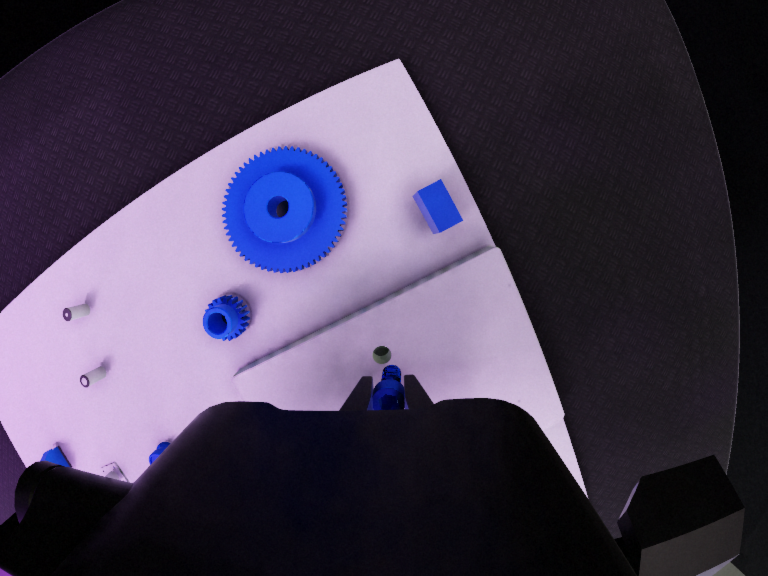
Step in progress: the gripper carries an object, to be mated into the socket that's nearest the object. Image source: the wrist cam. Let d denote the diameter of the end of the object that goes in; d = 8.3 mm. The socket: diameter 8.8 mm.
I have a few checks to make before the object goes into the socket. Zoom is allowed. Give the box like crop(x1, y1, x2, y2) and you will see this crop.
crop(330, 320, 430, 420)
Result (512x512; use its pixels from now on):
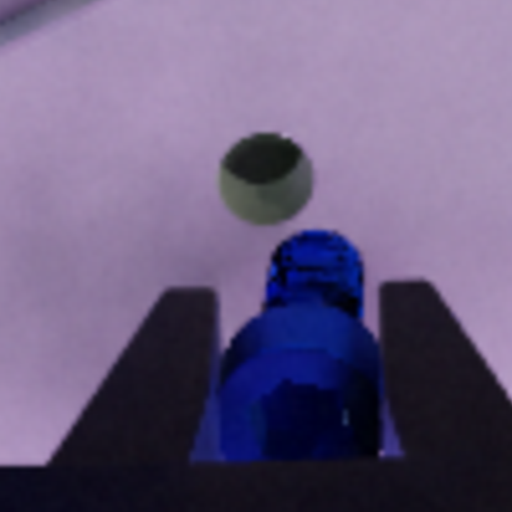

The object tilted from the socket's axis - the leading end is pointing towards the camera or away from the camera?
Towards

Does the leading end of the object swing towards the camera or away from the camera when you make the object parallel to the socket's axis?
Away

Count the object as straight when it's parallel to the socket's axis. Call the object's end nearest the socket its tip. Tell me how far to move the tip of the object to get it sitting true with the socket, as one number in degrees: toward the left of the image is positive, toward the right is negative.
8.0°

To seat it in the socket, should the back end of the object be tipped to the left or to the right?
right

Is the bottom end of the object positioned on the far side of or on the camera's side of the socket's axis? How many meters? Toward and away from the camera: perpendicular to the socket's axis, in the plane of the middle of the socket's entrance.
0.0035 m to the far side

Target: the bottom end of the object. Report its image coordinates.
(316, 270)

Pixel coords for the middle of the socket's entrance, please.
(265, 179)

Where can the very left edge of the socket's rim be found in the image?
(218, 188)

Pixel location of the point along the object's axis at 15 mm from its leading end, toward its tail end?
(306, 348)

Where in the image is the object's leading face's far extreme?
(325, 313)

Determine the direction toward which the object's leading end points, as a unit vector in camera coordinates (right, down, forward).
[0.07, -0.21, 0.97]

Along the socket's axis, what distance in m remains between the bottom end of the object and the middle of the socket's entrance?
0.0190 m

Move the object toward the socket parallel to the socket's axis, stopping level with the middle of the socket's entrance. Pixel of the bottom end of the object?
(303, 207)
